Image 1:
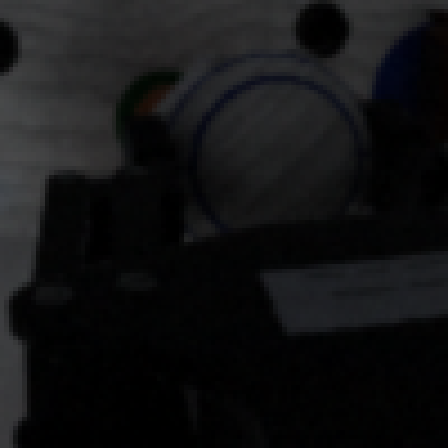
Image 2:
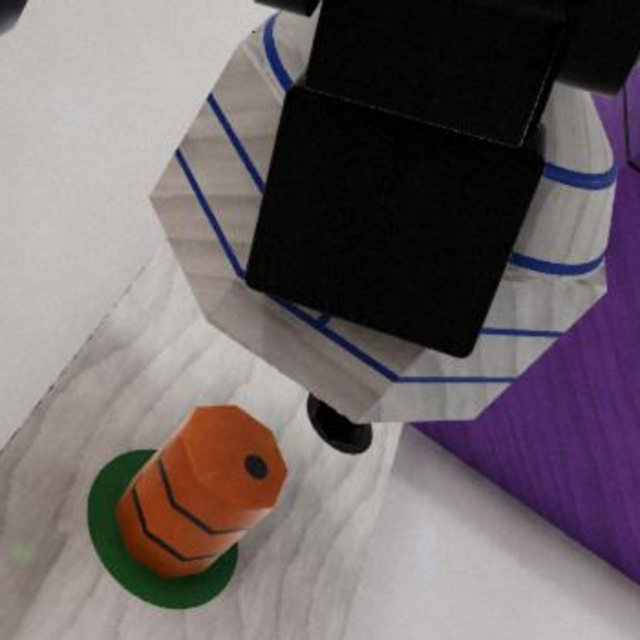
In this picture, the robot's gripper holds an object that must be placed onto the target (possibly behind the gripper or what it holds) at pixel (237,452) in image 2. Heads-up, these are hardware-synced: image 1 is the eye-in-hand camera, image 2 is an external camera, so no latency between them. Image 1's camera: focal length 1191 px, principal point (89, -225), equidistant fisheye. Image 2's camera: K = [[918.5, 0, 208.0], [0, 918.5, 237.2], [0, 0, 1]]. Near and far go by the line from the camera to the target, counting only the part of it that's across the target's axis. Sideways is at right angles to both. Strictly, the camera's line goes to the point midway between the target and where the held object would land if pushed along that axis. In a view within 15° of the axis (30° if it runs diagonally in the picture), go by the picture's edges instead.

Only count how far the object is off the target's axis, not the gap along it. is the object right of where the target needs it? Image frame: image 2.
no
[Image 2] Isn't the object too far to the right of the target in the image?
No
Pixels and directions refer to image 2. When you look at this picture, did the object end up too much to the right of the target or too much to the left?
left
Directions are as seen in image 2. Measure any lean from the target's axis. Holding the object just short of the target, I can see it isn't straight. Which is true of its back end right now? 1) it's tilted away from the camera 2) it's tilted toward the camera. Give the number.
1
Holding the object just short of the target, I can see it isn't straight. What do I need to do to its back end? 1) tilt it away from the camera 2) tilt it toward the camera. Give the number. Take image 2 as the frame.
2
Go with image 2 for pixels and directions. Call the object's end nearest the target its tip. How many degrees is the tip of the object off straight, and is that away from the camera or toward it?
4°, toward the camera
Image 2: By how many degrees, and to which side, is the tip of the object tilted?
3° to the right
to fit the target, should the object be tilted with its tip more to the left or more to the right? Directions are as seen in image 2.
left
